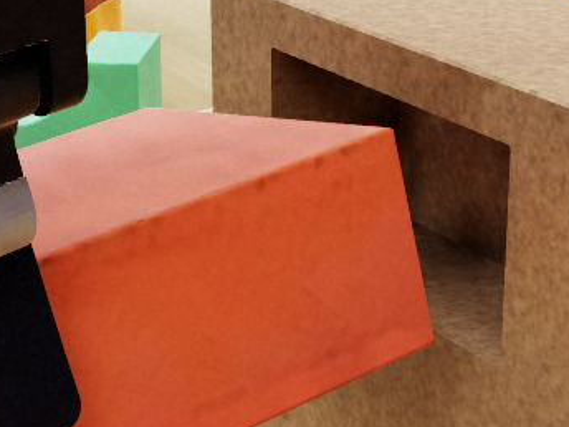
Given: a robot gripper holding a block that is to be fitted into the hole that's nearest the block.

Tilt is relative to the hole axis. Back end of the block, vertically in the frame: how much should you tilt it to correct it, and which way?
9.1°, up
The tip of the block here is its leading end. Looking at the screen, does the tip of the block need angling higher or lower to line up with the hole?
Lower
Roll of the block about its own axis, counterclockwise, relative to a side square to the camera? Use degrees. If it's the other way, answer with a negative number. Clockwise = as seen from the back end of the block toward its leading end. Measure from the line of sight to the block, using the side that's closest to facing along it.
-16.9
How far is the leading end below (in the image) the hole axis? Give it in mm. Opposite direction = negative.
0
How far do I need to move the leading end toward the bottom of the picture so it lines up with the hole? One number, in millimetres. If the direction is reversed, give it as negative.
0
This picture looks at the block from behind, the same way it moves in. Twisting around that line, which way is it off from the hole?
Counterclockwise.
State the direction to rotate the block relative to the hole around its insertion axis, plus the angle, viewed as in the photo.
clockwise, 9.9°
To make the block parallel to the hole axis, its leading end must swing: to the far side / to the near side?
Near side
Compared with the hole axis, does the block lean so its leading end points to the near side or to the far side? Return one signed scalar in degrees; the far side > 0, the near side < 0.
3.5
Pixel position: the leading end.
(280, 216)
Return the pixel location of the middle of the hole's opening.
(377, 196)
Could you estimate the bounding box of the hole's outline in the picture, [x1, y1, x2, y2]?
[271, 47, 510, 369]
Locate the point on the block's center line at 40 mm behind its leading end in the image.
(81, 293)
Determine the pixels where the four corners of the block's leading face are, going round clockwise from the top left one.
(147, 106), (392, 126), (435, 344), (191, 287)
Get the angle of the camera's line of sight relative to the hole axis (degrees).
58.5 degrees
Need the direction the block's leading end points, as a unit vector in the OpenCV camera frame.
[0.77, -0.34, 0.55]
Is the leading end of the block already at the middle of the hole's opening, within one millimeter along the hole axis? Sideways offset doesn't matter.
No
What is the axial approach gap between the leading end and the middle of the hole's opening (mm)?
20 mm
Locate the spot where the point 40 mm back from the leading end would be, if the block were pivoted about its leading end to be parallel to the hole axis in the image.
(64, 256)
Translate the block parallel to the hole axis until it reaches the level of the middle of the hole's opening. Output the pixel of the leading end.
(377, 198)
